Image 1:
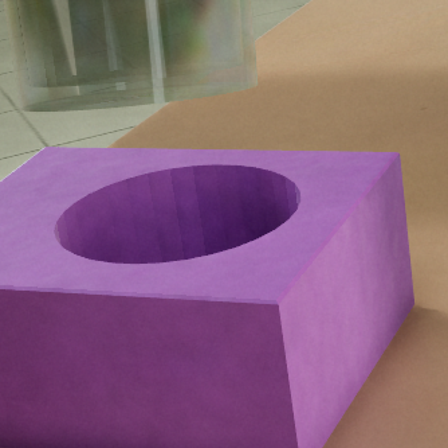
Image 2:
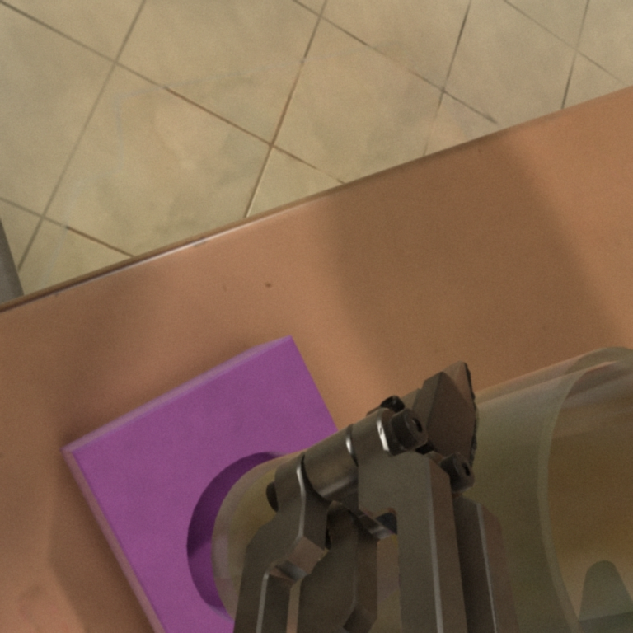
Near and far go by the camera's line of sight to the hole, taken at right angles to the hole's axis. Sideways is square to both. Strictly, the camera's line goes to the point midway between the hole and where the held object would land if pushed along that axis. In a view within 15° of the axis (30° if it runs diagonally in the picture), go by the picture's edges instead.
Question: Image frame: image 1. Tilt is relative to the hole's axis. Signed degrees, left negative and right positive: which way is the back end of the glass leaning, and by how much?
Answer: +3°
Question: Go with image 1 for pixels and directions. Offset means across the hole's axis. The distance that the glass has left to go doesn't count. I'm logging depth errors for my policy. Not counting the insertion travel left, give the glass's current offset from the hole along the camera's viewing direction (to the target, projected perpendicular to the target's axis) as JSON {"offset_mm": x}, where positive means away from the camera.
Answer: {"offset_mm": -1.7}
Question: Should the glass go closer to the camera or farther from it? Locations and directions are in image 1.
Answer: Farther
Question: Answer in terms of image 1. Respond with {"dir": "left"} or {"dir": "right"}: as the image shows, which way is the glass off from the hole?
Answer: {"dir": "left"}
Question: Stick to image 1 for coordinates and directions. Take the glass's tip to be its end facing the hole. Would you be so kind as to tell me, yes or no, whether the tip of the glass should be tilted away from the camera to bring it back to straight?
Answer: Yes
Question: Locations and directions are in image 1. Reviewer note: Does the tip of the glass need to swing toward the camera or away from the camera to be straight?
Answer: The tip needs to swing 13° away from the camera.
